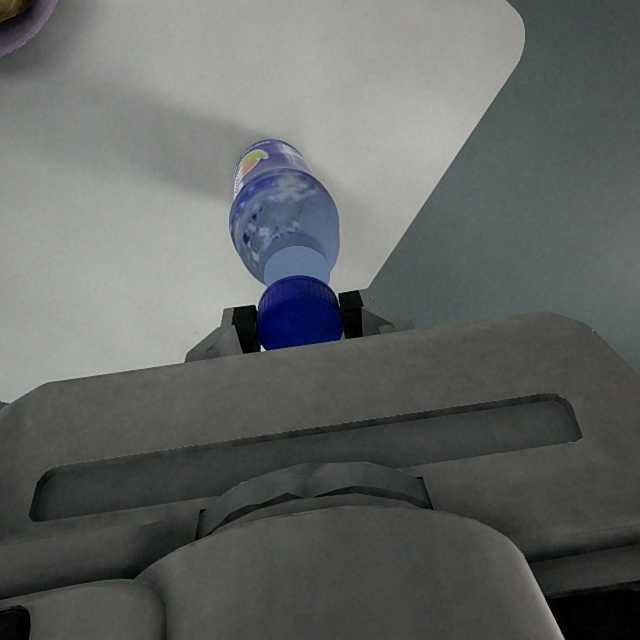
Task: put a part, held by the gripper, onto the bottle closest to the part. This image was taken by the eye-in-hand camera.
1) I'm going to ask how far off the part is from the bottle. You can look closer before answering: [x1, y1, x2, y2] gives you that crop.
[220, 200, 390, 370]
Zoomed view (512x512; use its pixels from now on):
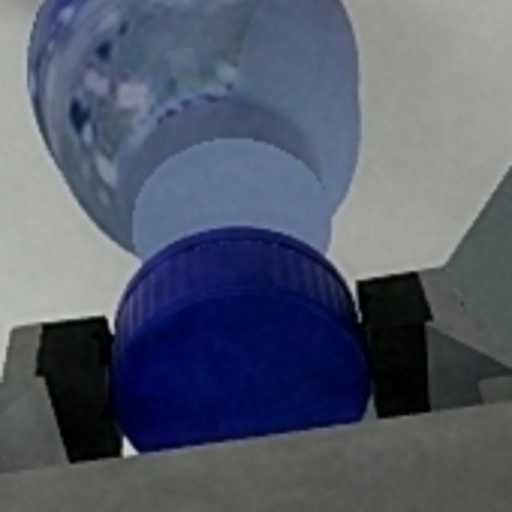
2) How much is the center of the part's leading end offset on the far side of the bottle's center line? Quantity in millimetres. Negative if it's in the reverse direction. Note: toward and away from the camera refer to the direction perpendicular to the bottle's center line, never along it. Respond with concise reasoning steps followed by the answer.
Leading end at (237, 333), bottle at (234, 229)
Gap along the axis ≈ 17.2 mm
Pushed straight on, it lands at (226, 281)
Its miss has a component of 48.8 px away from the camera
Scale that way ≈ 4.99 px/mm
Offset = 48.8 / 4.99 = 9.8 mm
Answer: 9.8
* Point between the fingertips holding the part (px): (236, 327)
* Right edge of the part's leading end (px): (357, 310)
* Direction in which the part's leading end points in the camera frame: [-0.11, -0.57, 0.81]
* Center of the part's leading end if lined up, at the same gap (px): (246, 279)
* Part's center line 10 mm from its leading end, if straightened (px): (244, 367)
